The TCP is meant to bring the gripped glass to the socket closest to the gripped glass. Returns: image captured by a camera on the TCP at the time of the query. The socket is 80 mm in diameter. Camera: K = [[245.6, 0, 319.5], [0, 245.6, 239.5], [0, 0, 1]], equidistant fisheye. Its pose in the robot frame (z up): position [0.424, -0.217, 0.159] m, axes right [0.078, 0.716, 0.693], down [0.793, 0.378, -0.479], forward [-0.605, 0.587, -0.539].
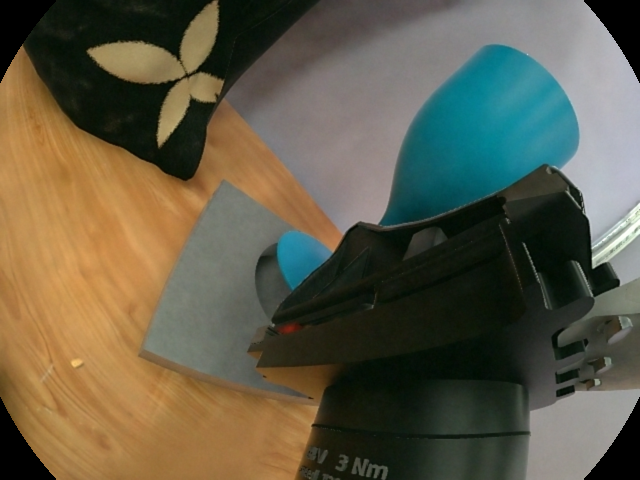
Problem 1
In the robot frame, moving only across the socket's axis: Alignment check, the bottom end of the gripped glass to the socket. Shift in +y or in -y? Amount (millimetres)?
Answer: +y, 6 mm

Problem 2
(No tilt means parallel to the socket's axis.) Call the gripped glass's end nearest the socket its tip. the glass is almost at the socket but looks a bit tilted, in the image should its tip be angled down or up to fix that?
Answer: its tip should be angled up.

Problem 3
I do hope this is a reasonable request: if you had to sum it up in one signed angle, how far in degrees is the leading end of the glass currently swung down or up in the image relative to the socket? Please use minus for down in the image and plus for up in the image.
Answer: -8°

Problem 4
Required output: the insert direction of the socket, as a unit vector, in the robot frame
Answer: [0.00, 0.00, -1.00]

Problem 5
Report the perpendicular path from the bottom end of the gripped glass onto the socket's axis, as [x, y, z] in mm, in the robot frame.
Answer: [-4.5, 5.7, 0.0]

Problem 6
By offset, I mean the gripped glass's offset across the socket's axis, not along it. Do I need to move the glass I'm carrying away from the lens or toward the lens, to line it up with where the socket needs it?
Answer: I need to move it away from the lens.

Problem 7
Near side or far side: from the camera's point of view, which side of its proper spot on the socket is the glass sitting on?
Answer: Near side

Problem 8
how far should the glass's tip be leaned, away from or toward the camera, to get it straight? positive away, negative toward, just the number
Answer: +9°

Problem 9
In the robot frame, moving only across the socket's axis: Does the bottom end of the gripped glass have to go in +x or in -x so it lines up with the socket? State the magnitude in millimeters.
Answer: -x, 5 mm
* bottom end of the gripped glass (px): (324, 279)
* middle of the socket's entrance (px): (302, 290)
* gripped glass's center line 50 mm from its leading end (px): (386, 229)
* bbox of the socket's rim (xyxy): [254, 241, 340, 345]
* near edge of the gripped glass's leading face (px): (292, 294)
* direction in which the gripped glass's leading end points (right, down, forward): [-0.69, 0.62, 0.37]
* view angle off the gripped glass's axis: 63°
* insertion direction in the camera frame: [-0.69, 0.48, 0.54]

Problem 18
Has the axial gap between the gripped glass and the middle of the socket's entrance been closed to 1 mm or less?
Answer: no
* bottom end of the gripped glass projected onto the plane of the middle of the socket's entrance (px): (296, 294)
